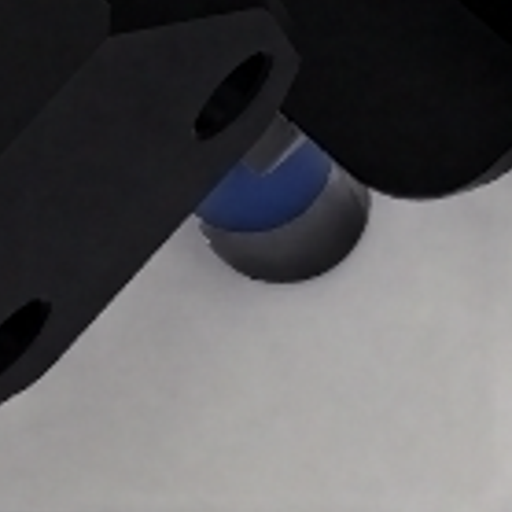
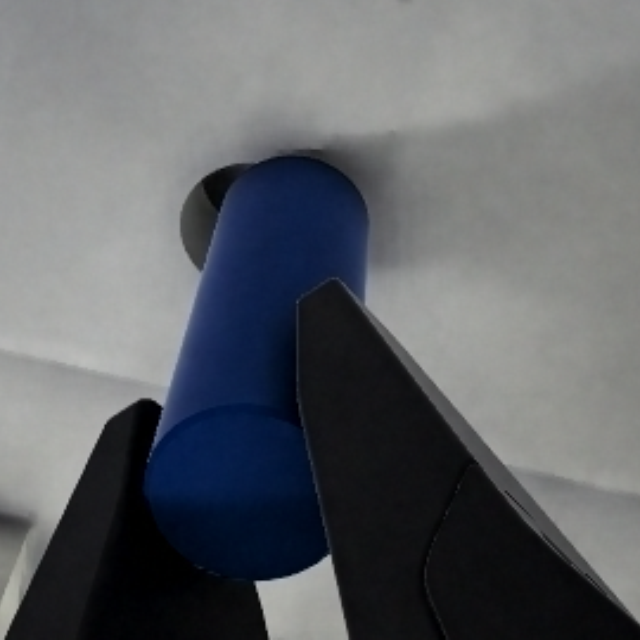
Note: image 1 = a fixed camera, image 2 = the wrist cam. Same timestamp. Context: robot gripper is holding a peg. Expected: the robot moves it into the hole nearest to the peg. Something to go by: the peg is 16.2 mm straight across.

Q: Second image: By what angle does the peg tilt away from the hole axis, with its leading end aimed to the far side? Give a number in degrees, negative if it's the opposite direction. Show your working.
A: Leading end at (294, 222)
30 mm back along its center line: (270, 367)
If it were straight, that would be at (261, 388)
The difference has a component of 22.4 px to the near side
At about 9.16 px/mm, that's 22.4 / 9.16 = 2.4 mm
Its rear end leans asin(2.4 / 30) = 5° that way, so its leading end points to the far side
=> 5
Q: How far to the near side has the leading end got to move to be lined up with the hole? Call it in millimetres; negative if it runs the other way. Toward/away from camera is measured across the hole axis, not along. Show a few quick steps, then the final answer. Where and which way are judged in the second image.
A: The second image: leading end at (294, 222), hole at (255, 231)
The first image: leading end at (249, 152), hole at (282, 197)
Let g be the gap along the axis, d the offset away from the second image's camera, and s the offset to the right in the second image
s ≈ 3.9 mm
In the second image it looks -1.9 mm out along the axis: 0.51 g + 0.86 d - 0.02 s = -1.9
In the first image it looks -3.0 mm across the axis (right is positive): 1.0 d + 0.04 s = -3.0
Solving: g = 1.7 mm, d = -3.2 mm
=> -3.2
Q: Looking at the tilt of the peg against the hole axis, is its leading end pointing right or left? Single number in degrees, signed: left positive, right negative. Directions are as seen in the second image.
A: 1
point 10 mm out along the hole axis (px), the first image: (281, 169)
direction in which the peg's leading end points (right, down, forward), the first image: [0.07, 0.21, 0.97]
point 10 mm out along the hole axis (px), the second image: (244, 279)
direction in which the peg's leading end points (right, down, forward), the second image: [0.06, -0.37, 0.93]
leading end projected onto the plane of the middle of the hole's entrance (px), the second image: (296, 214)
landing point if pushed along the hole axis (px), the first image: (249, 157)
